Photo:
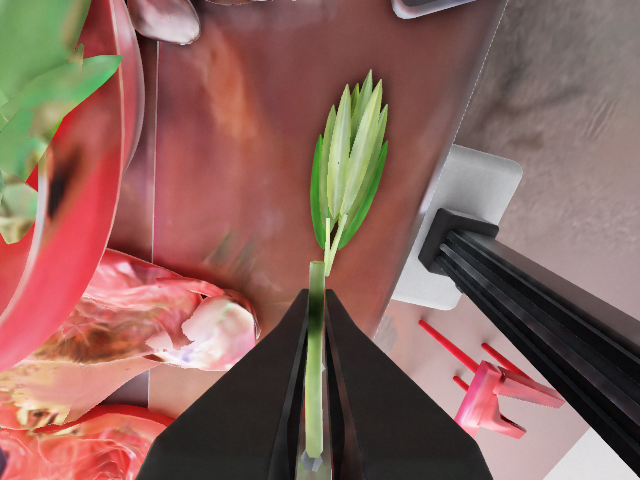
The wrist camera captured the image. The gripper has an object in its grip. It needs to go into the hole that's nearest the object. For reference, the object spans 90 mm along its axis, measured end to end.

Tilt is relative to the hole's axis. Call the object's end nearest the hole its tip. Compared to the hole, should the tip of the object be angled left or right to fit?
Left.
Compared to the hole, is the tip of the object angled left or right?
Right.
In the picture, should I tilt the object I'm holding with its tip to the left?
Yes
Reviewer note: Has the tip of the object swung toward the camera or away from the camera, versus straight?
The tip has swung 9° toward the camera.
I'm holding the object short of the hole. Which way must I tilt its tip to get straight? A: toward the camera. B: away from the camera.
B
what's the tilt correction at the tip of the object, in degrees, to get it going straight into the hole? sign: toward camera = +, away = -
-9°
